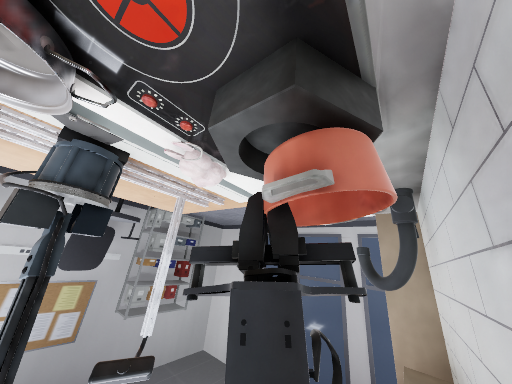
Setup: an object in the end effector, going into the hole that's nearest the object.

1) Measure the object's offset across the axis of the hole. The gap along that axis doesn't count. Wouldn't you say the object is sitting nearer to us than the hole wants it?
Yes

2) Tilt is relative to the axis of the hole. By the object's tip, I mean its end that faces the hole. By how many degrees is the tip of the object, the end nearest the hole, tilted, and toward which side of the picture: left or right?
9.0° to the left

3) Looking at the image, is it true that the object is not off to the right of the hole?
No

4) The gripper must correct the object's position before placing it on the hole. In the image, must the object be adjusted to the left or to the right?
To the left
